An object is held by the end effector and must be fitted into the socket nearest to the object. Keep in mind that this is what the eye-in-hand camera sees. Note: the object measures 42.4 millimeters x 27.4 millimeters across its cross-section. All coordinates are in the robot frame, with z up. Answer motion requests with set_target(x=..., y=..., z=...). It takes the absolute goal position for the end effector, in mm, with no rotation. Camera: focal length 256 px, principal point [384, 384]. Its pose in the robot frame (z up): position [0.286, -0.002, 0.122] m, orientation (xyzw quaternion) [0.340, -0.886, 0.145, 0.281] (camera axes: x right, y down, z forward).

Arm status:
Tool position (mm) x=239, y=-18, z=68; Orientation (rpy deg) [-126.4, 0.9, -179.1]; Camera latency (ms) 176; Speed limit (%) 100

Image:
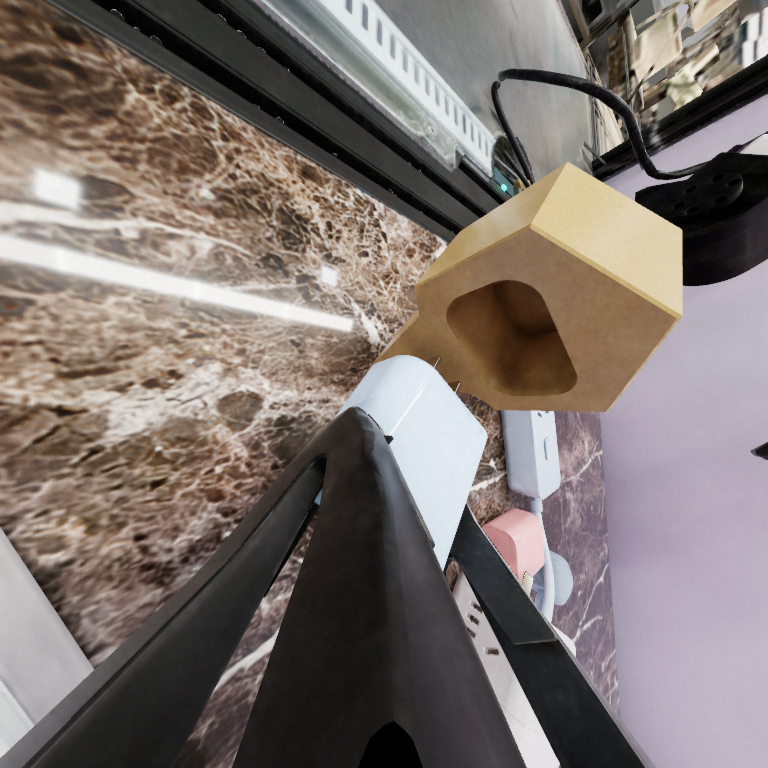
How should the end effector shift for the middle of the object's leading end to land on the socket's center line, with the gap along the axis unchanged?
set_target(x=239, y=-18, z=89)
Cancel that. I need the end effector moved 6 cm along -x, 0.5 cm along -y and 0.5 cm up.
set_target(x=179, y=-23, z=73)
